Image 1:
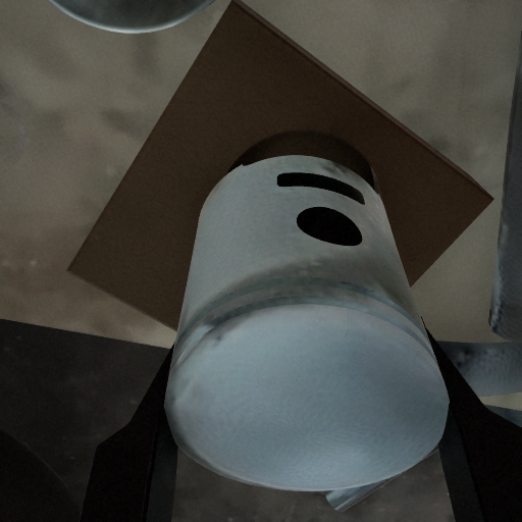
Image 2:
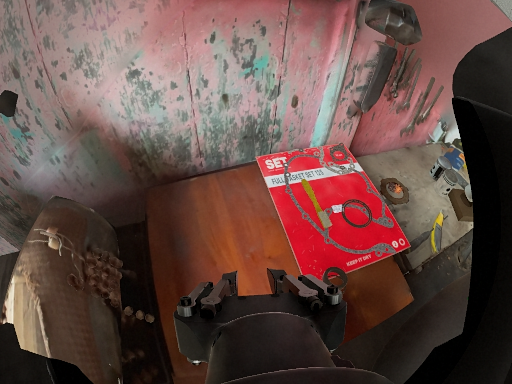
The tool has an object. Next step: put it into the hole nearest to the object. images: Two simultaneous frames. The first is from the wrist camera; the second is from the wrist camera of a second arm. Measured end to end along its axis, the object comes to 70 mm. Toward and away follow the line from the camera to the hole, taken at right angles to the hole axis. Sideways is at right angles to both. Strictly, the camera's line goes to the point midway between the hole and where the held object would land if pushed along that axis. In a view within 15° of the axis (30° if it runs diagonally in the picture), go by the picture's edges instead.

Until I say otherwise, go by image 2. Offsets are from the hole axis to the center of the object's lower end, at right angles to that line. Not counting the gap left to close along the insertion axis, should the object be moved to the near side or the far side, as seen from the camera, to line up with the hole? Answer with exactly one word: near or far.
far
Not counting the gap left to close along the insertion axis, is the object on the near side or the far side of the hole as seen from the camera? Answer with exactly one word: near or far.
near
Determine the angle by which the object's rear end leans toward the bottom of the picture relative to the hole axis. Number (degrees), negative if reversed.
+10.4
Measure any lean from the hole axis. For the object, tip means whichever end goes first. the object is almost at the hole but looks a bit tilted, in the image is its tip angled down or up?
its tip is angled up.
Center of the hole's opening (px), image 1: (297, 214)
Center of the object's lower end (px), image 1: (290, 235)
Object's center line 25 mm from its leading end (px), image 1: (294, 289)
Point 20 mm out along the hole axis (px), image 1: (301, 239)
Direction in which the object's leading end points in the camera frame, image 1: [0.00, -0.62, 0.79]
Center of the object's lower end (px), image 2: (469, 194)
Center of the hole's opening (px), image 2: (466, 199)
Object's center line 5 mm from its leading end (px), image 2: (470, 194)
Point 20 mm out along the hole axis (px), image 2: (469, 195)
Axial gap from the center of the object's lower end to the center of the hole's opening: 24.7 mm
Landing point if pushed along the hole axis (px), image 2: (465, 199)
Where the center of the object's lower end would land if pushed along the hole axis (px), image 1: (286, 204)
